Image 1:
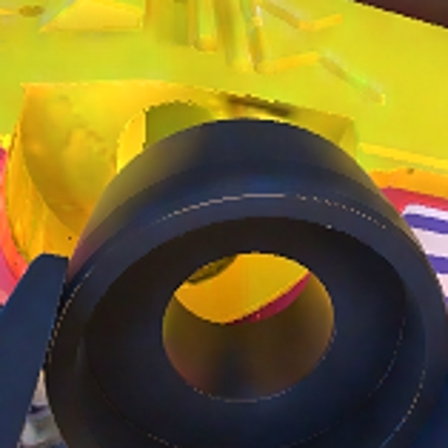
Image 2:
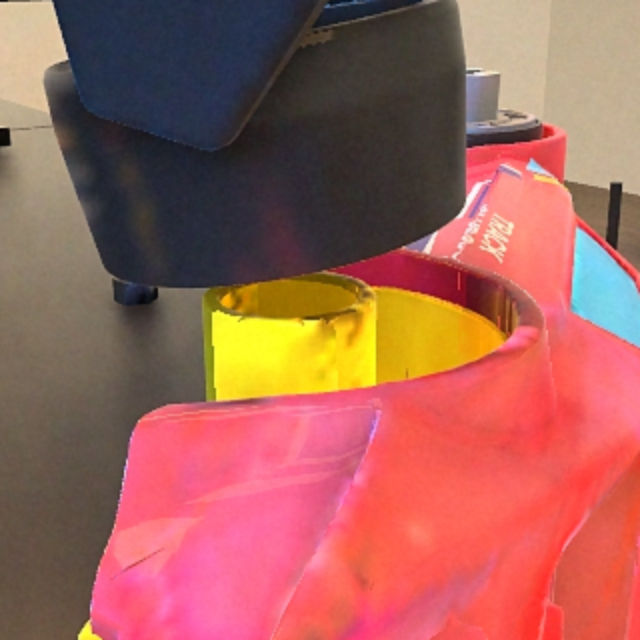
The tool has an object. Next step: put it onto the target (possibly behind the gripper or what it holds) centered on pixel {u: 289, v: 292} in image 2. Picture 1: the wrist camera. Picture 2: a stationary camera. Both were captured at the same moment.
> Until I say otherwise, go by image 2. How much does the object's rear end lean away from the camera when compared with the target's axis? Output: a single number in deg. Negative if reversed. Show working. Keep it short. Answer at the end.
Leading end at (283, 225)
10 mm back along its center line: (268, 143)
If it were straight, that would be at (281, 142)
The difference has a component of 0.2 px towards the camera
At about 1.36 px/mm, that's 0.2 / 1.36 = 0.1 mm
Its rear end leans asin(0.1 / 10) = 1° that way, so its leading end points away from the camera
=> -1

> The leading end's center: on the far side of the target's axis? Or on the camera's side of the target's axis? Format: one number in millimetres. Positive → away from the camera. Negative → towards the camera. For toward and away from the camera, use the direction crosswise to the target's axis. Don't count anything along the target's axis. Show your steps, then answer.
Image 2: leading end at (283, 225), target at (289, 292)
Image 1: leading end at (240, 259), target at (179, 238)
Let g be the gap along the axis, d the offset away from image 2's camera, and s the offset to the right in image 2
s ≈ -0.6 mm
In image 2 it looks 8.2 mm out along the axis: 0.95 g + 0.3 d = 8.2
In image 1 it looks 8.6 mm across the axis (right is positive): 1.0 d = 8.6
Solving: g = 5.9 mm, d = 8.6 mm
=> 8.6

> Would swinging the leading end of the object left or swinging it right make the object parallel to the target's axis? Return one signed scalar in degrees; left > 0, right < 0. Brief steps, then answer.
Leading end at (283, 225)
10 mm back along its center line: (268, 143)
If it were straight, that would be at (281, 142)
The difference has a component of 13.2 px left
At about 8.51 px/mm, that's 13.2 / 8.51 = 1.6 mm
Its rear end leans asin(1.6 / 10) = 9° that way, so its leading end points right
=> 9
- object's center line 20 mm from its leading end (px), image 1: (252, 355)
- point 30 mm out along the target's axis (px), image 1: (182, 415)
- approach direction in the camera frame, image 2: [0.02, 0.94, 0.35]
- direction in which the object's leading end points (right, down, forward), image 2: [0.17, 0.92, 0.36]
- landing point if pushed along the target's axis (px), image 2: (283, 271)
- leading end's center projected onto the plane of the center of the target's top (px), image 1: (236, 232)

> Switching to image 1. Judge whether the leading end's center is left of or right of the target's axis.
right

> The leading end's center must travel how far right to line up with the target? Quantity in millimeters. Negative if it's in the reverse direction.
-8.6
